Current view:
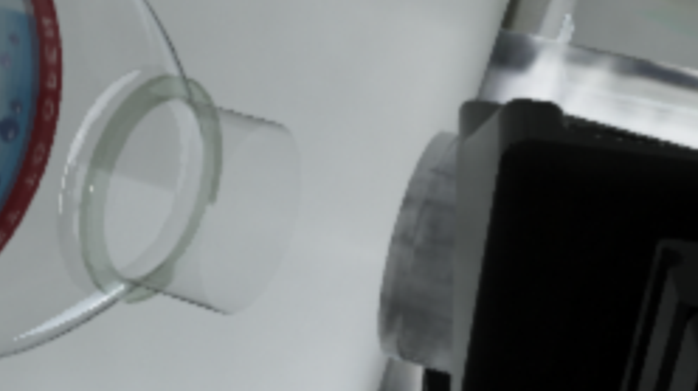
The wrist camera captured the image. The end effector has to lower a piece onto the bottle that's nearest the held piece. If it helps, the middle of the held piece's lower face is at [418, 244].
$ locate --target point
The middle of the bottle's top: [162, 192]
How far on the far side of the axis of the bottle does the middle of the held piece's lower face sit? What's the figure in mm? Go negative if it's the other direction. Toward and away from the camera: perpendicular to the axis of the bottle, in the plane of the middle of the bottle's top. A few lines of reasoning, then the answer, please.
Leading end at [418, 244], bottle at [162, 192]
Gap along the axis ≈ 32.9 mm
Pushed straight on, it lands at [190, 178]
Its miss has a component of 23.0 px farther from the camera
Scale that way ≈ 3.96 px/mm
Offset = 23.0 / 3.96 = 5.8 mm
Final answer: 5.8
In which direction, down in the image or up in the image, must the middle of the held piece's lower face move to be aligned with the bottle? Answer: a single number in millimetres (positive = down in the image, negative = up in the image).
2.8
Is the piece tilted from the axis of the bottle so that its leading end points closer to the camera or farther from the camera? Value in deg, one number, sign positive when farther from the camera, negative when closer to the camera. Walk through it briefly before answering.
Leading end at [418, 244]
10 mm back along its center line: [496, 264]
If it were straight, that would be at [494, 267]
The difference has a component of 1.7 px farther from the camera
At about 1.95 px/mm, that's 1.7 / 1.95 = 0.9 mm
Its tail end leans asin(0.9 / 10) = 5° that way, so its leading end points closer to the camera
Final answer: -5
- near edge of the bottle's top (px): [97, 174]
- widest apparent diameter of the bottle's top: 233 px
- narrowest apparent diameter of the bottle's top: 123 px
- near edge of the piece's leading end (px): [391, 235]
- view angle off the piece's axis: 77°
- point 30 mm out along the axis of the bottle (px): [375, 255]
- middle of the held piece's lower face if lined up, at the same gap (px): [397, 262]
